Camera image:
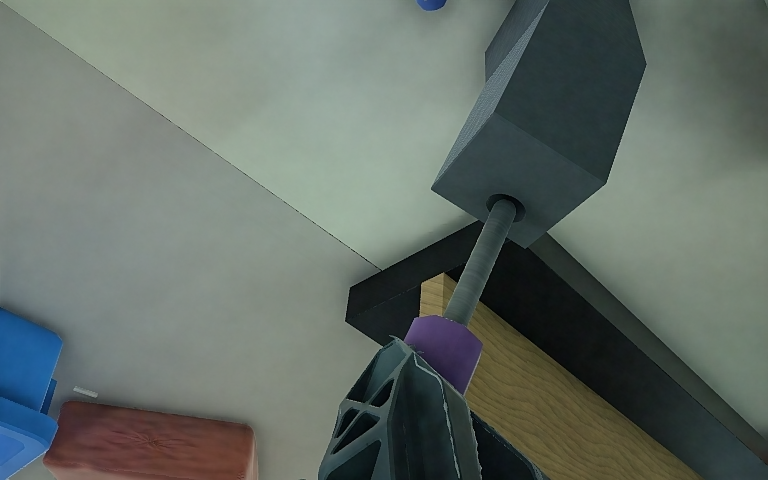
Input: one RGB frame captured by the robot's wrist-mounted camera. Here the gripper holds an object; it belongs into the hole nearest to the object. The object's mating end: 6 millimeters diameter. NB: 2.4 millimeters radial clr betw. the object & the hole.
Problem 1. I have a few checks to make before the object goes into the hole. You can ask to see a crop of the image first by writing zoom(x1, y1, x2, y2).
zoom(430, 120, 580, 270)
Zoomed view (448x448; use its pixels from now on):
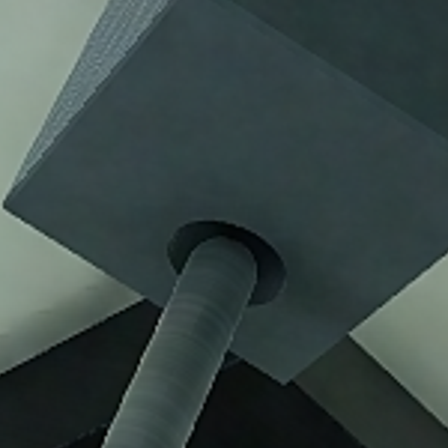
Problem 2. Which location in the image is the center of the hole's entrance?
(226, 264)
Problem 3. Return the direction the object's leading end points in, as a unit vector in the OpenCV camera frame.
[0.41, -0.74, 0.53]
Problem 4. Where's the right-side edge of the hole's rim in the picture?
(284, 288)
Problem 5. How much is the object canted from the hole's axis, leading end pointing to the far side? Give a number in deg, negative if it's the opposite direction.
0
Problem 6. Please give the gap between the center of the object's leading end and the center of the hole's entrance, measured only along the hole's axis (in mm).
1.0
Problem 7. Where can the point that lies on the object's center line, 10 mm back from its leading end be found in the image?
(193, 333)
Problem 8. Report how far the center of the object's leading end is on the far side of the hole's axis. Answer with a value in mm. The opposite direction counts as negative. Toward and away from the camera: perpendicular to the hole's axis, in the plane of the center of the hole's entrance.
-3.6
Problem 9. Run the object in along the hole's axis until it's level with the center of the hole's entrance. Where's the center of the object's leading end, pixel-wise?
(235, 239)
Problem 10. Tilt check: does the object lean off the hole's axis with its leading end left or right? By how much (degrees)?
0°
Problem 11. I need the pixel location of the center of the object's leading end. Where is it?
(232, 247)
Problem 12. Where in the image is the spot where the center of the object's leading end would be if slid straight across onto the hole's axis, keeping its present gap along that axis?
(223, 272)
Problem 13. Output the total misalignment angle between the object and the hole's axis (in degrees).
0
